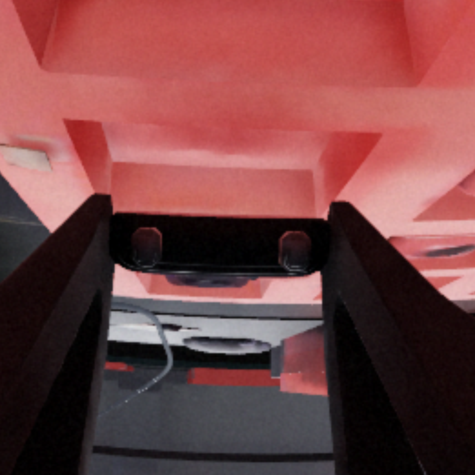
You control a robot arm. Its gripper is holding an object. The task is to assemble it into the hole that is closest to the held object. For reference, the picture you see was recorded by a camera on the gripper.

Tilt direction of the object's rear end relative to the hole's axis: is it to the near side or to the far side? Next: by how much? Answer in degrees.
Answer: Far side, 14 degrees
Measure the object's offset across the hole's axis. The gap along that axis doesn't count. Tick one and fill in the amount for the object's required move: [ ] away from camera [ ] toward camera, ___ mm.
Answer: Away from camera, 6.4 mm
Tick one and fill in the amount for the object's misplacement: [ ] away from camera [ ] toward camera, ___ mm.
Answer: Toward camera, 6.4 mm
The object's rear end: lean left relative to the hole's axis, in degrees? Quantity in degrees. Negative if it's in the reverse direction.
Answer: 0
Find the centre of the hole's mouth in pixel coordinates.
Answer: [216, 182]
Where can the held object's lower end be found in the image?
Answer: [218, 215]
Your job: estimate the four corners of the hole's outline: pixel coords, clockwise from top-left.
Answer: [60, 114], [386, 130], [316, 222], [103, 212]
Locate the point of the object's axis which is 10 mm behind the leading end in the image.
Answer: [216, 272]
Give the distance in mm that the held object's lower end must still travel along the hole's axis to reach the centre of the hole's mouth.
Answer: 7.8 mm
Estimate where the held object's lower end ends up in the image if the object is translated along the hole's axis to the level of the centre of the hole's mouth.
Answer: [219, 172]
